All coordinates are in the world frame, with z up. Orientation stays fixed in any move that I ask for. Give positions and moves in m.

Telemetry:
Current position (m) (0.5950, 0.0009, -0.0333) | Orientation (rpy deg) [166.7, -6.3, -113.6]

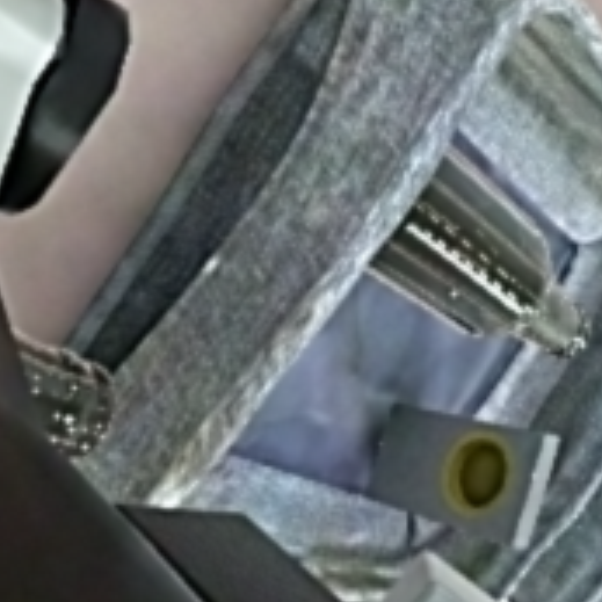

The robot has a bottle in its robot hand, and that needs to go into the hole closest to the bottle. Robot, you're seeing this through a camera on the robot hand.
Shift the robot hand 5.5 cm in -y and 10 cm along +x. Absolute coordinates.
(0.6950, -0.0541, -0.0333)
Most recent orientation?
[166.7, -6.3, -113.6]
